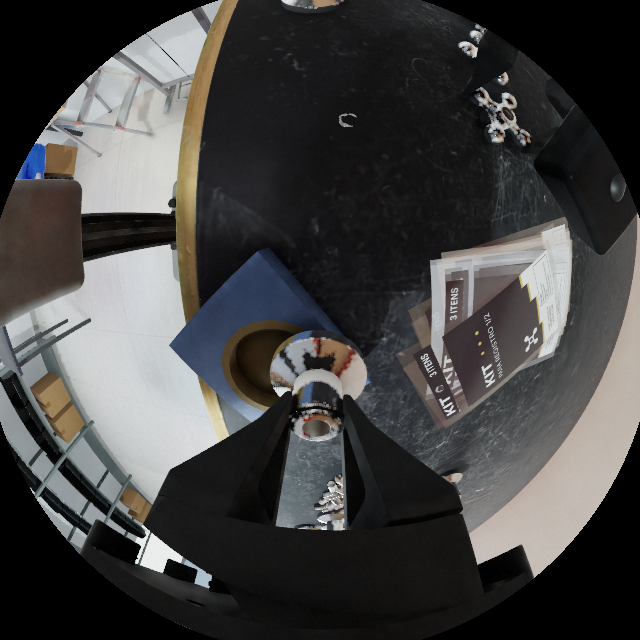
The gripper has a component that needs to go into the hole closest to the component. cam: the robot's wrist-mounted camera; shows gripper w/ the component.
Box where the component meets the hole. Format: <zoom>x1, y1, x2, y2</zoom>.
<zoom>200, 210, 530, 540</zoom>
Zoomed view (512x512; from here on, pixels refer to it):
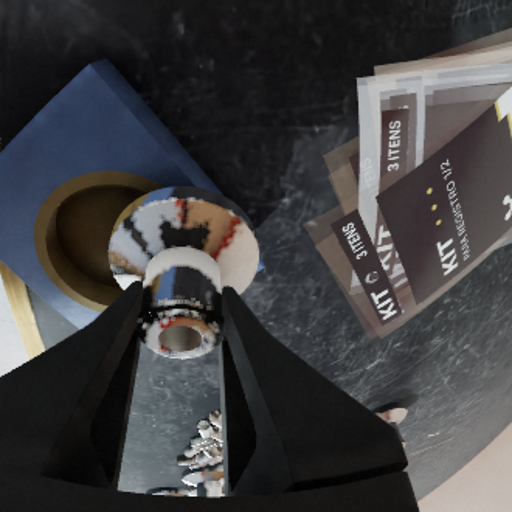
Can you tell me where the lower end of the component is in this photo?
(183, 250)
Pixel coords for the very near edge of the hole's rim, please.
(123, 185)
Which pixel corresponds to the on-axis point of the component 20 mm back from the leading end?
(182, 286)
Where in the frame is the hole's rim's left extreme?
(45, 240)
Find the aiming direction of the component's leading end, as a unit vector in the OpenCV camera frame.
[0.02, -0.44, 0.90]
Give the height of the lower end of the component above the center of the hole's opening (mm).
6.8
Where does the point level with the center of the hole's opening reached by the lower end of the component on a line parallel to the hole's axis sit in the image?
(183, 241)
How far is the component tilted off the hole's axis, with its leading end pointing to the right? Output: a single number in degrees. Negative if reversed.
1
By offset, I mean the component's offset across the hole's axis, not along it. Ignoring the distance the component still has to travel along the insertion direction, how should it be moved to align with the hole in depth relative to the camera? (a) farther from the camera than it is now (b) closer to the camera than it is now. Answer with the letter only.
a
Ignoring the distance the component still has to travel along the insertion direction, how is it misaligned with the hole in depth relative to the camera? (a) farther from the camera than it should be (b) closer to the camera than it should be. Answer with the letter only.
b
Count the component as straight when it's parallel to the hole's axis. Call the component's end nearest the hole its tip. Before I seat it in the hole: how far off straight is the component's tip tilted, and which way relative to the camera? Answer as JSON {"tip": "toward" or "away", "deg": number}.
{"tip": "toward", "deg": 5}
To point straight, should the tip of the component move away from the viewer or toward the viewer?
away
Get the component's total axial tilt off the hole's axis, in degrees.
5
